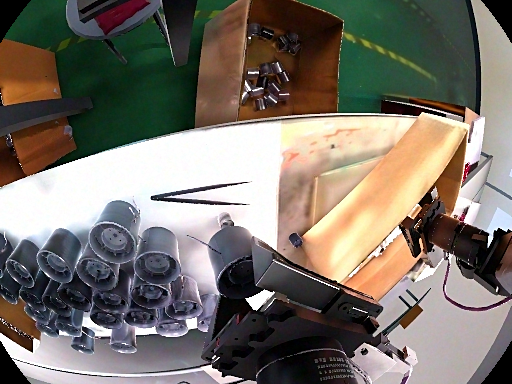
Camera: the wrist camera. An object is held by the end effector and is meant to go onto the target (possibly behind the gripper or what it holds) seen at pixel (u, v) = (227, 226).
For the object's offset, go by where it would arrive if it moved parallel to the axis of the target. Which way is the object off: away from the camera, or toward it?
toward
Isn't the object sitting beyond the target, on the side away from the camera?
No
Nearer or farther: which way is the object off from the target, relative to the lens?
Nearer
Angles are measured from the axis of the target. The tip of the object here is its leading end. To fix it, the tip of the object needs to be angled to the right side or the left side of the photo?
It needs to be angled to the right side.
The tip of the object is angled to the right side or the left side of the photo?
It is angled to the left side.
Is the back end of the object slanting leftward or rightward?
It slants rightward.
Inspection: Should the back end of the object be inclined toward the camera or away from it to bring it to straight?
The back end should be inclined 3° away from the camera.
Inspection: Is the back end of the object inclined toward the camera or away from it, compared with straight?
The back end is inclined 3° toward the camera.
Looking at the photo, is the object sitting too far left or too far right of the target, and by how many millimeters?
Too far left, 5 mm
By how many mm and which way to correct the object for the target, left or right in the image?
5 mm right
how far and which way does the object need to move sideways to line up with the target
5 mm right
